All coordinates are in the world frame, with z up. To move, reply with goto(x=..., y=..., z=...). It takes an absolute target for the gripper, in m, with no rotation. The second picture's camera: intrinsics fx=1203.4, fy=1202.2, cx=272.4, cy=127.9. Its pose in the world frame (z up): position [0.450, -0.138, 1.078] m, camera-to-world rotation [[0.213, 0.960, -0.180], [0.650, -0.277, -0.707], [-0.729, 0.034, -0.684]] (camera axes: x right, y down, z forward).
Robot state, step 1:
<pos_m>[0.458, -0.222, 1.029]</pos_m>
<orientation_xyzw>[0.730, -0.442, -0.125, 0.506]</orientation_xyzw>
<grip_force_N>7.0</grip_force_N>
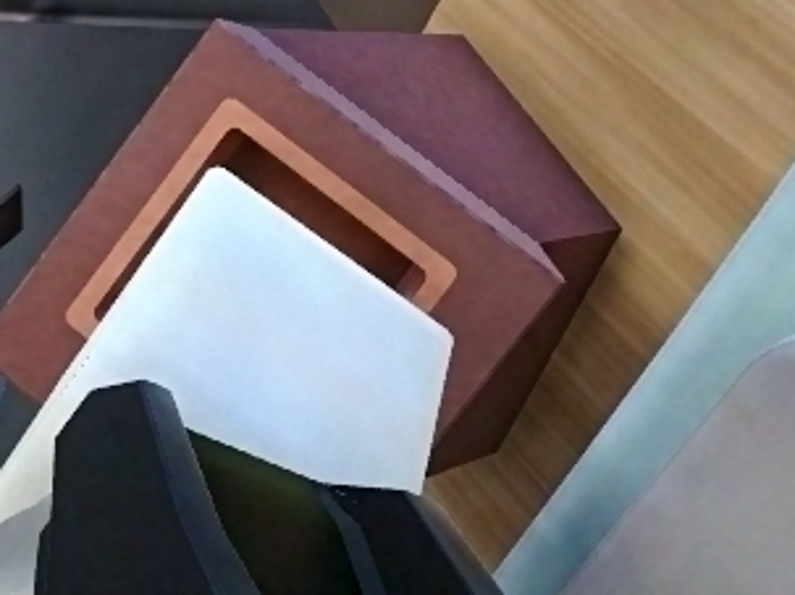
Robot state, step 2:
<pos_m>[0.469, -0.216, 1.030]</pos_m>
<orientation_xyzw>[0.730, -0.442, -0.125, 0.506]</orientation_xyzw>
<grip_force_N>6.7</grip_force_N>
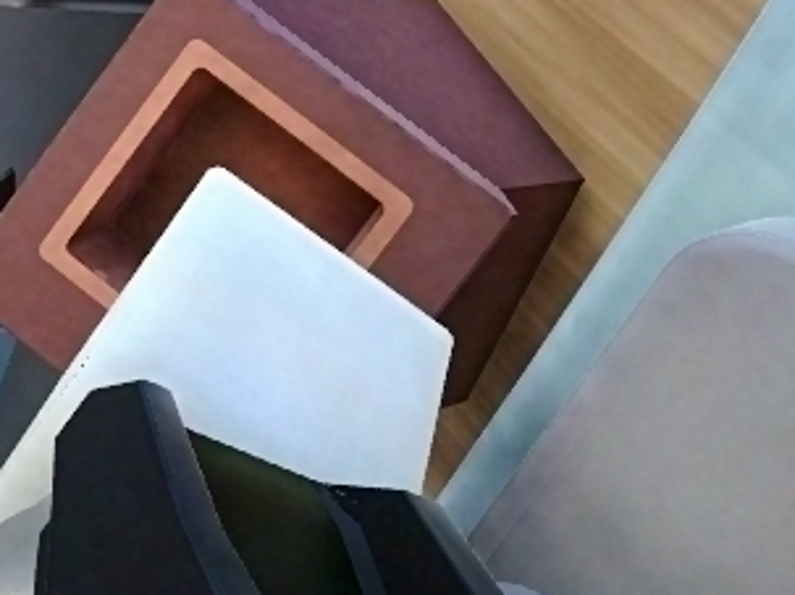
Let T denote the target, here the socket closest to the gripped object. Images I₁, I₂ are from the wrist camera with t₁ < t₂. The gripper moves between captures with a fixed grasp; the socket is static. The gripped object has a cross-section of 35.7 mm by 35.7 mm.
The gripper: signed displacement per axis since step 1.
[0.011, 0.006, 0.001]
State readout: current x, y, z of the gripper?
[0.469, -0.216, 1.030]
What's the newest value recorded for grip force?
6.7 N
